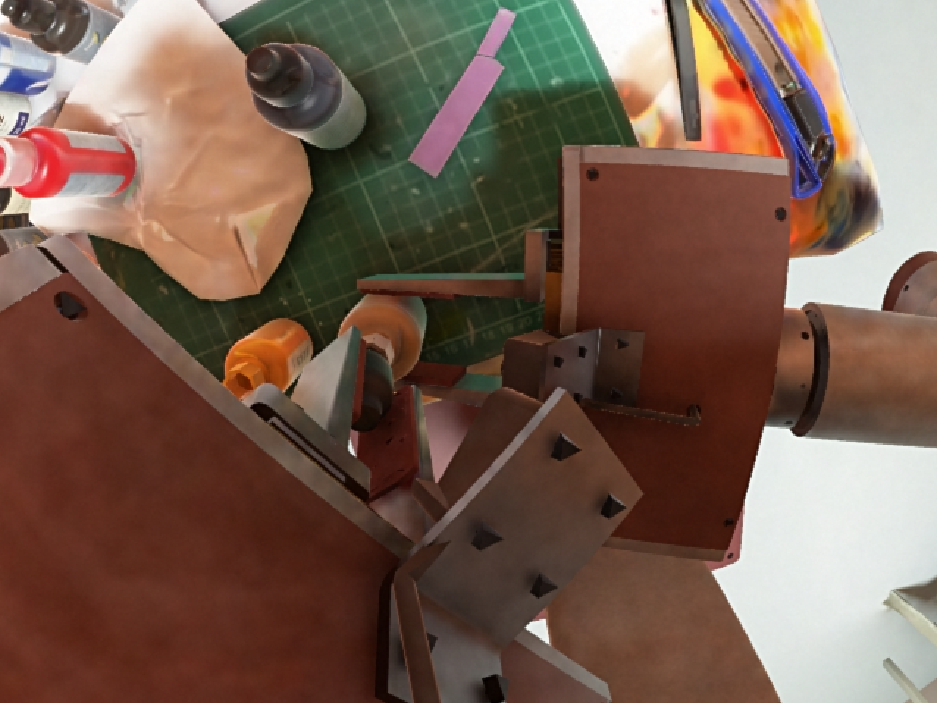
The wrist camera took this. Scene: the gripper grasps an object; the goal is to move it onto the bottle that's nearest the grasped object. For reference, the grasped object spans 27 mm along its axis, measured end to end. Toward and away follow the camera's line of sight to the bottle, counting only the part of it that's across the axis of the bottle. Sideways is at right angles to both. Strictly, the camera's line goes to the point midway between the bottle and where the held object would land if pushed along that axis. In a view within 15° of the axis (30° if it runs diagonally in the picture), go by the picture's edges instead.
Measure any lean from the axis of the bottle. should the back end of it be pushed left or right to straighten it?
left
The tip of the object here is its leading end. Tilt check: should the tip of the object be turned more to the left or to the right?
right
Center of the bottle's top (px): (369, 362)
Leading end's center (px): (362, 375)
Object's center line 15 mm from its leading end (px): (362, 397)
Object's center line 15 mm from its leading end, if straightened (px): (354, 391)
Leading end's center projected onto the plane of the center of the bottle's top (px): (369, 362)
